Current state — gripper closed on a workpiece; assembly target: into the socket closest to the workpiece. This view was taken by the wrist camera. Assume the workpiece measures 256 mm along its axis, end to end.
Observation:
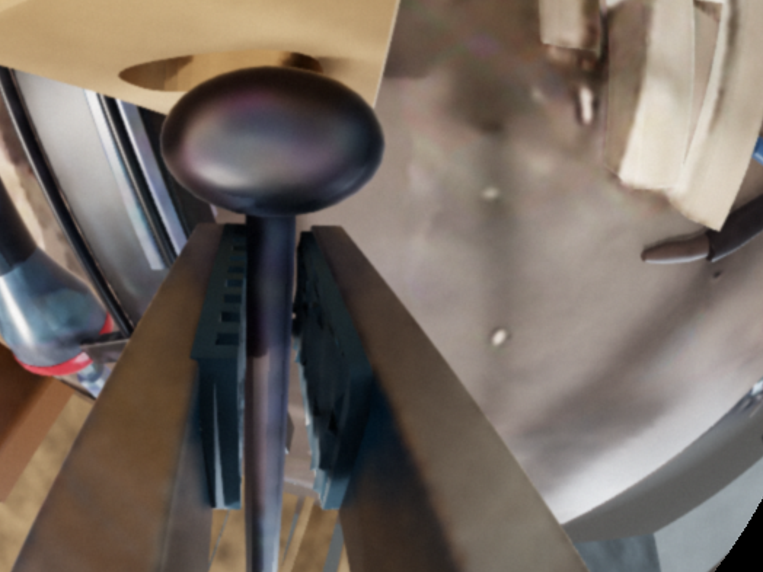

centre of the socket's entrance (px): [219, 74]
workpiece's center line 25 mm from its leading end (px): [269, 210]
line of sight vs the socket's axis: 74°
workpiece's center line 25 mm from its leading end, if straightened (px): [271, 210]
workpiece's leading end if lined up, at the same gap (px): [218, 81]
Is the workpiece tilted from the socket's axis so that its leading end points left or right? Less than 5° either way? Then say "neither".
neither
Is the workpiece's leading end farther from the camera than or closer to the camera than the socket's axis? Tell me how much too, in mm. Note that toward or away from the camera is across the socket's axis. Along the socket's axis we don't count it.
7 mm closer
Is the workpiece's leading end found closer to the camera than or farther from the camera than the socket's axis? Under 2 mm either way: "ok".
closer
